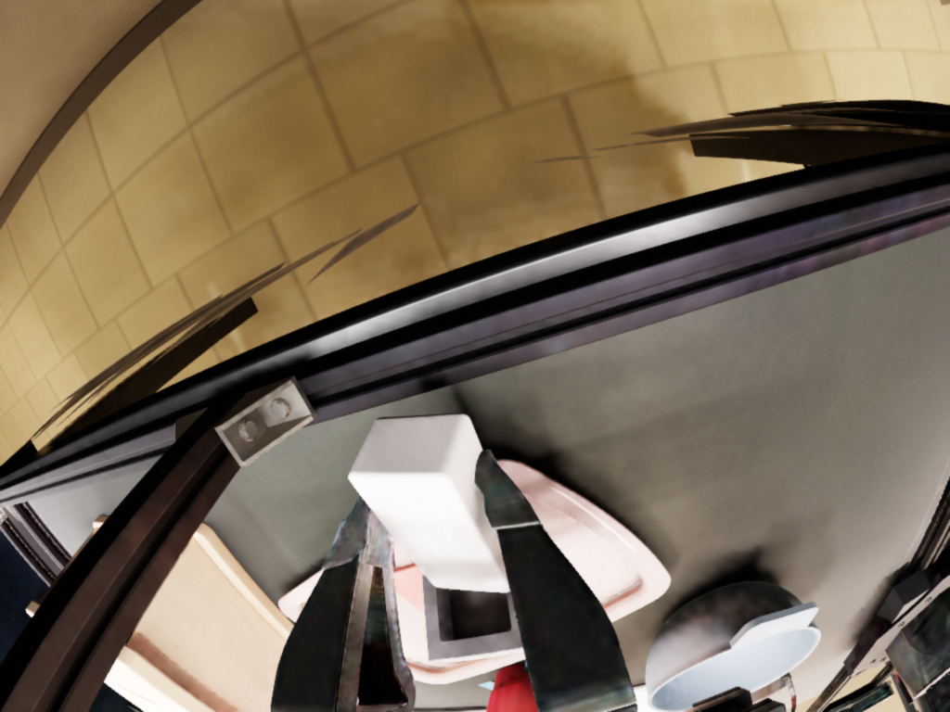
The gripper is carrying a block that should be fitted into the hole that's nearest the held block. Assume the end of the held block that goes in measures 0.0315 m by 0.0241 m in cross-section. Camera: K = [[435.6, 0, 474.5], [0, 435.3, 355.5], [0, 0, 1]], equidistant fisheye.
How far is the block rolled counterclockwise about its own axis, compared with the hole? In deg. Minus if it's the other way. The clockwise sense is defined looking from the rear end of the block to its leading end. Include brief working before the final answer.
Across its leading end, its midline runs from [441, 562] to [516, 566]
Matched to the hole, that would run from [440, 569] to [516, 558]
So it's rolled about 13° clockwise
So: -13
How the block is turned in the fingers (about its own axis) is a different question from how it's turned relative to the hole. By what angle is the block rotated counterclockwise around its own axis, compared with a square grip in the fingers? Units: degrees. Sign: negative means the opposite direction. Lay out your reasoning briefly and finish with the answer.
Across its leading end, its midline runs from [441, 562] to [516, 566]
Square in the fingers, that would run from [440, 571] to [516, 556]
So it's rolled about 16° clockwise
So: -16
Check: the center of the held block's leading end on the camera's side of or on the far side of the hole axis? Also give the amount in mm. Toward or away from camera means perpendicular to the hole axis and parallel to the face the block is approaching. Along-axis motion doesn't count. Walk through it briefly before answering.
Leading end at [477, 564], hole at [471, 608]
Gap along the axis ≈ 7.3 mm
Pushed straight in, it lands at [486, 567]
Its miss has a component of 2.4 px towards the camera
Scale that way ≈ 2.17 px/mm
Offset = 2.4 / 2.17 = 1.1 mm
So: camera's side, 1.1 mm
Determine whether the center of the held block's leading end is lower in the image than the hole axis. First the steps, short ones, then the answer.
Leading end at [477, 564], hole at [471, 608]
Gap along the axis ≈ 7.3 mm
Pushed straight in, it lands at [486, 567]
Its miss has a component of 42.8 px up in the image
Scale that way ≈ 2.39 px/mm
Offset = 42.8 / 2.39 = 17.9 mm
So: no
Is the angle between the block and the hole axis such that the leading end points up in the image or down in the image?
down
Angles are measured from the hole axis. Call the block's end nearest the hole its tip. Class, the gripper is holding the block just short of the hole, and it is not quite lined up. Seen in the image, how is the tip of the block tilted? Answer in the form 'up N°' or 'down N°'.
down 18°
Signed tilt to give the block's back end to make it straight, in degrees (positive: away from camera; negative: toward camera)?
+6°
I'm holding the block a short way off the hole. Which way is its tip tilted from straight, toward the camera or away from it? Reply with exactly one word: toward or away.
away
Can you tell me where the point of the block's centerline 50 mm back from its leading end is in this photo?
[433, 491]
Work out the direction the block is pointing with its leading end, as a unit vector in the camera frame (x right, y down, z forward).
[0.28, 0.79, 0.54]
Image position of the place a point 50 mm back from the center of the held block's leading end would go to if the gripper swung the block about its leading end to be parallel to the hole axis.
[399, 532]
